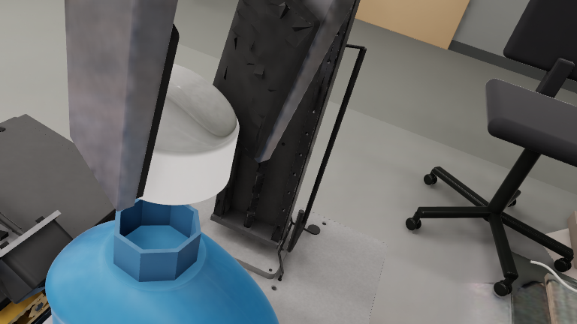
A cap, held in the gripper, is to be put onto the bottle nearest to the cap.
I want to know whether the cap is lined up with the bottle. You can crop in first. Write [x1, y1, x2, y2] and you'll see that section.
[20, 0, 300, 280]
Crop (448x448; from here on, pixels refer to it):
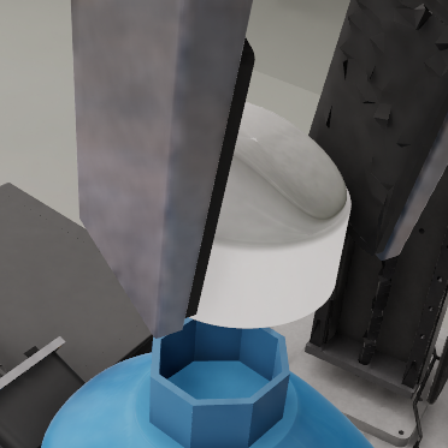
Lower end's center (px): (243, 267)
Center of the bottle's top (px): (221, 355)
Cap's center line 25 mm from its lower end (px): (254, 135)
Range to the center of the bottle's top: 14.1 cm
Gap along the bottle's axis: 22.8 mm
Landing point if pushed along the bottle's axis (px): (233, 363)

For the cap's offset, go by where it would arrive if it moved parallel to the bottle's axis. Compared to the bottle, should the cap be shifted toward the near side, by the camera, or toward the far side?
Toward the far side, 1.9 mm.

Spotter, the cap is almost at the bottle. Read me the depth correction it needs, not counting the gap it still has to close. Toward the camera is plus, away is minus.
-1.9 mm
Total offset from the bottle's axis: 3.0 mm
